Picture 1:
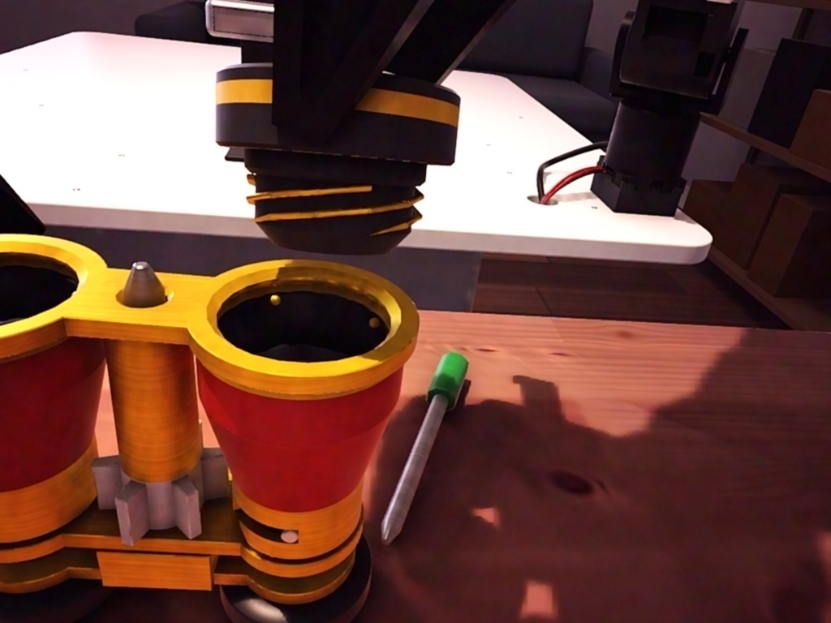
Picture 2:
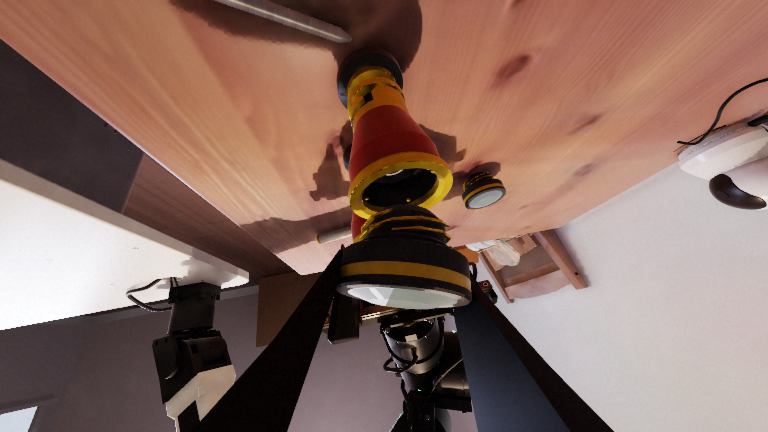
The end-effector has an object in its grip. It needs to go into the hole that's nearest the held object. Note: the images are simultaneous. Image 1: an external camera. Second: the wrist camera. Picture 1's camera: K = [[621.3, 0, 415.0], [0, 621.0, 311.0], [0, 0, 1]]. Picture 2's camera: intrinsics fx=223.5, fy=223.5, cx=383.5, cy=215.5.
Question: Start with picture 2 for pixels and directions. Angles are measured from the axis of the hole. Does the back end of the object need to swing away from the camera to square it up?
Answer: Yes
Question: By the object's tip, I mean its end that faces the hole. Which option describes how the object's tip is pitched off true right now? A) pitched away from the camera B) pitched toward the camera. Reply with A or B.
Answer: A
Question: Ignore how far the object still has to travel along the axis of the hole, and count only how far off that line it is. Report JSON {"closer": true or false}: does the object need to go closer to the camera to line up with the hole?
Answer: {"closer": false}
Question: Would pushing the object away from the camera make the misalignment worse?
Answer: No
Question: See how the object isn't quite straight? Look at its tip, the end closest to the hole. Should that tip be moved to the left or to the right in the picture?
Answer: Left
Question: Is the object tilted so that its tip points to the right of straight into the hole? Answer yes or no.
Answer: yes
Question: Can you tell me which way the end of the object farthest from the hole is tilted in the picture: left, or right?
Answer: Left
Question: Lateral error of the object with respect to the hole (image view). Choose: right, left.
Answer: Left
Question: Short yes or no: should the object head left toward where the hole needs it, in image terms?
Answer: No
